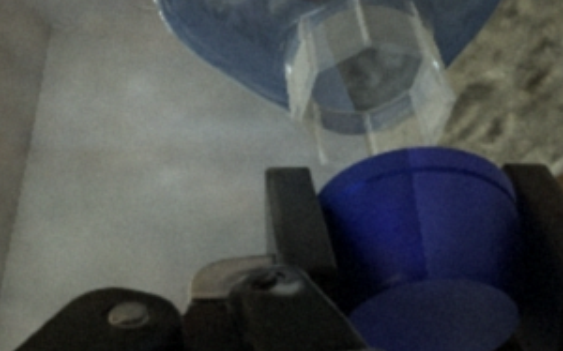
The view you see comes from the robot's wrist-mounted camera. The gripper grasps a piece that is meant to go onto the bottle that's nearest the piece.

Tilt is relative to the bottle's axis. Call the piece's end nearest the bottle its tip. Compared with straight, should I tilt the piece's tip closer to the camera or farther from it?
Farther from the camera.
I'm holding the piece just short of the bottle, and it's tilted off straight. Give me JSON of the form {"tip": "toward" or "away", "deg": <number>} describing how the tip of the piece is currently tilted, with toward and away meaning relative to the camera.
{"tip": "toward", "deg": 14}
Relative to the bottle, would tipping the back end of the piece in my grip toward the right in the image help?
Yes
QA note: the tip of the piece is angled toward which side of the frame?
Right
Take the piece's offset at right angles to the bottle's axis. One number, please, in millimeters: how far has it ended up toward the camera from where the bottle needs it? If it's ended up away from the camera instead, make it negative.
-10.8 mm
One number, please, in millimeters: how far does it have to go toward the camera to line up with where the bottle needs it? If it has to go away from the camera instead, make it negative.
+10.8 mm
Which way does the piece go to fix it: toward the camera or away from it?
Toward the camera, 10.8 mm.
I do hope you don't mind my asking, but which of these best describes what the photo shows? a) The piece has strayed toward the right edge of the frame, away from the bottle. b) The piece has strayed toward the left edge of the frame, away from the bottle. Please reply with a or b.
a
